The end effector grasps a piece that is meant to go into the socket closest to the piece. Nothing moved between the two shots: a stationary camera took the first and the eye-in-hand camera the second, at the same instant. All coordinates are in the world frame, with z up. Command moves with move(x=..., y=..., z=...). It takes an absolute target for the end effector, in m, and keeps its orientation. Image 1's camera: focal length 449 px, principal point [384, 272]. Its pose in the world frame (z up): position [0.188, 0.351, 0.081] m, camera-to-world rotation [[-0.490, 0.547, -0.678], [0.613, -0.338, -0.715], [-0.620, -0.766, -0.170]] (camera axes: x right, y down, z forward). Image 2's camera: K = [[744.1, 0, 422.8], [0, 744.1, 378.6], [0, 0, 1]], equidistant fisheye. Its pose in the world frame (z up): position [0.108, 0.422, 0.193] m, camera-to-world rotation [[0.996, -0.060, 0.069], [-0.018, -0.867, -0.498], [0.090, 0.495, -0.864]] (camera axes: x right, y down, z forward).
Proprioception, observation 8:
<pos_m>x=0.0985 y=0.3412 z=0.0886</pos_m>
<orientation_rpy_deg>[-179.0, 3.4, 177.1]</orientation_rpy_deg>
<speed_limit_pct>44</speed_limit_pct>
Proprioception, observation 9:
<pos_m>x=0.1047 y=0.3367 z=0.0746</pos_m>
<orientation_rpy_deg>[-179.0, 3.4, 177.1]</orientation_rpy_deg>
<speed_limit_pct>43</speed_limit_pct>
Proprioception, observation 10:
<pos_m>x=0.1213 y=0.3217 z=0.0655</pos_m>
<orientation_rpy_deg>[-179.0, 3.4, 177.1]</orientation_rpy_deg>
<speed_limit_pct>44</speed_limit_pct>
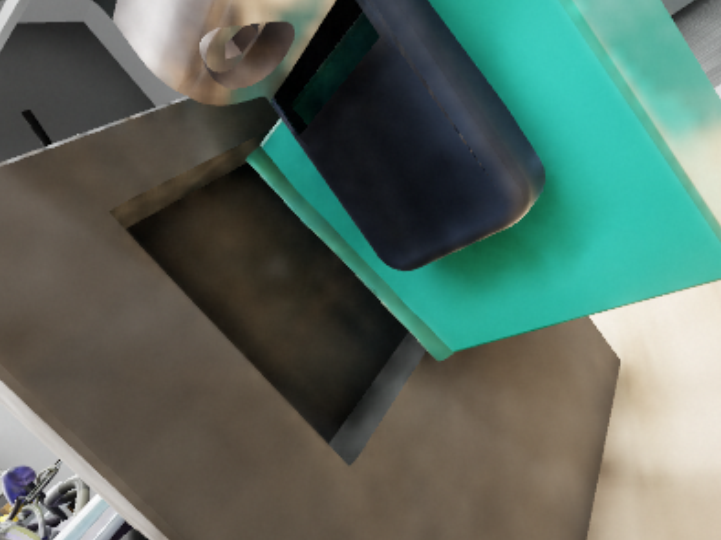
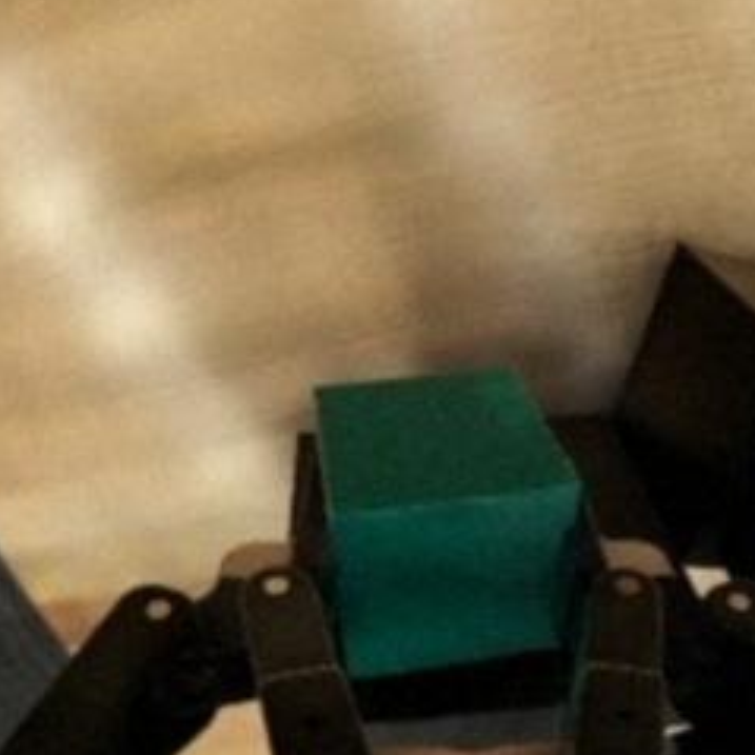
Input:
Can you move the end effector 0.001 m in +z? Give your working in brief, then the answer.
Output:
Now at x=0.1213 y=0.3217 z=0.0655
Move by x=0.0000 y=0.0000 z=0.0010
x: 0.1213 + 0.0000 = 0.1213
y: 0.3217 + 0.0000 = 0.3217
z: 0.0655 + 0.0010 = 0.0665
=> move(x=0.1213, y=0.3217, z=0.0665)

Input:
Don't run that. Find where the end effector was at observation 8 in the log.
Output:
x=0.0985 y=0.3412 z=0.0886
